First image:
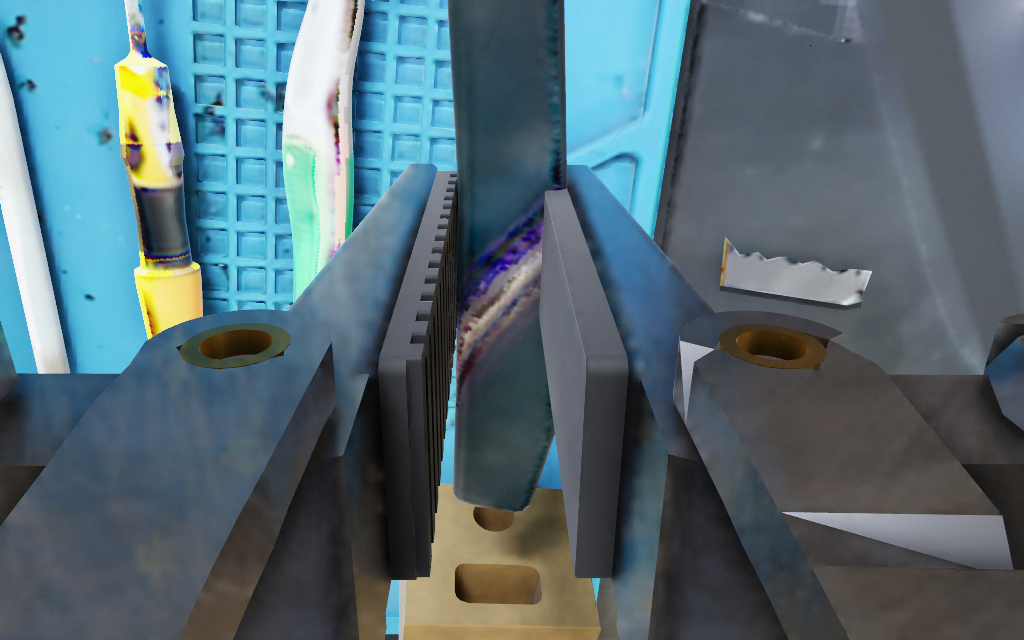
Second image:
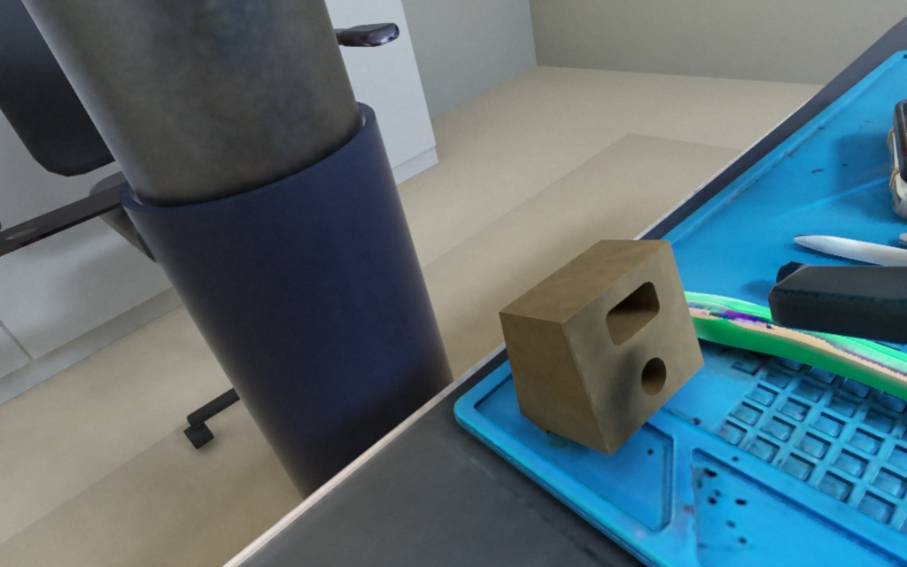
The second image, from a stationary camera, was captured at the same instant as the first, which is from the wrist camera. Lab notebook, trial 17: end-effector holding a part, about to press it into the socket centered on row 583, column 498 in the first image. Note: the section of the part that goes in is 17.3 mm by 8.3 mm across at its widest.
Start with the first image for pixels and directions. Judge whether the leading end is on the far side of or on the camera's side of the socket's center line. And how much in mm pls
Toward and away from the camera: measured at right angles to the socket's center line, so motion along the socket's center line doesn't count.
Camera's side, 6.0 mm

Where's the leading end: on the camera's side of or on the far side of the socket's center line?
Camera's side

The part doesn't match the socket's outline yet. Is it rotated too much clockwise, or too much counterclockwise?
It's rotated too much clockwise.

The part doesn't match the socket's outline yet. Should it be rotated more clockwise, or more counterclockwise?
It should be rotated more counterclockwise.

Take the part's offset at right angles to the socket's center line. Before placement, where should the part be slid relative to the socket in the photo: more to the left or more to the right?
It should be slid more to the right.

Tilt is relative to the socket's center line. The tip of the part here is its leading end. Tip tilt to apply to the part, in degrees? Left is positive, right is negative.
+7.7°

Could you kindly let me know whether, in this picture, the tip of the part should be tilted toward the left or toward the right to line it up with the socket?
The tip should be tilted toward the left.
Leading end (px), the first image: [500, 499]
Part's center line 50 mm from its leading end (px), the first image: [500, 270]
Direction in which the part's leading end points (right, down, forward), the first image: [-0.01, 0.82, 0.58]
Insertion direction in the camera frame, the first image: [-0.14, 0.80, 0.58]
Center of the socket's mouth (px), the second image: [633, 313]
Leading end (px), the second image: [775, 298]
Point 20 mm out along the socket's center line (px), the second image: [708, 323]
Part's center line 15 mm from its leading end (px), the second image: [867, 302]
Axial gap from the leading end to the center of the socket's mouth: 33.3 mm
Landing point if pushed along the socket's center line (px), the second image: [638, 286]
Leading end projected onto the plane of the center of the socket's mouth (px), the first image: [479, 604]

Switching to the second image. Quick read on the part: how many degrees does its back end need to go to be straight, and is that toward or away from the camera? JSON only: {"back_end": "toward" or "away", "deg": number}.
{"back_end": "toward", "deg": 7.0}

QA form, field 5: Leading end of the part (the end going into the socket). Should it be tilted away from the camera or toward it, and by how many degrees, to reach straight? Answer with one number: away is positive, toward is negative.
7.0°
